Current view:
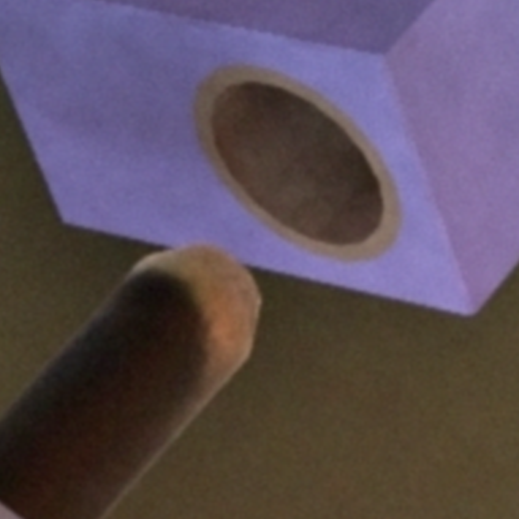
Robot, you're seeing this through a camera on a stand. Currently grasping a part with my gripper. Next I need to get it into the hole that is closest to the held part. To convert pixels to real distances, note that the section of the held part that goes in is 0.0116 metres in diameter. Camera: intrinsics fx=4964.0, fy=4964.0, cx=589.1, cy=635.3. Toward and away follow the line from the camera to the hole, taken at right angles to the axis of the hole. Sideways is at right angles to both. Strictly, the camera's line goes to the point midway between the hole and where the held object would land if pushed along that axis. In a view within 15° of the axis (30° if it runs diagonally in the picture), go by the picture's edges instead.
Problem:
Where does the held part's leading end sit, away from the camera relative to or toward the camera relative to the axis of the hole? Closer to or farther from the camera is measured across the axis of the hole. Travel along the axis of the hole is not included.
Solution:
Toward
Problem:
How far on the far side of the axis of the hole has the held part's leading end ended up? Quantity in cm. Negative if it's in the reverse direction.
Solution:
-0.53
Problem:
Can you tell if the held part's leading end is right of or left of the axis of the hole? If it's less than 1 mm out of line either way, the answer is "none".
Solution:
Right
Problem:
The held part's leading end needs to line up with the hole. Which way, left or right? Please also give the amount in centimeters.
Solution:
0.16 cm left
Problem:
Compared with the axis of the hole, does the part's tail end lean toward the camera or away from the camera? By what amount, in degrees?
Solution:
0 deg
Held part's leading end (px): [221, 279]
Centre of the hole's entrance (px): [296, 164]
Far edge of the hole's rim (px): [259, 207]
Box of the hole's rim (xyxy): [211, 82, 383, 245]
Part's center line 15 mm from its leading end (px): [114, 397]
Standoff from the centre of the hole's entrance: 1.67 cm
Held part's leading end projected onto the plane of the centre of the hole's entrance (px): [334, 151]
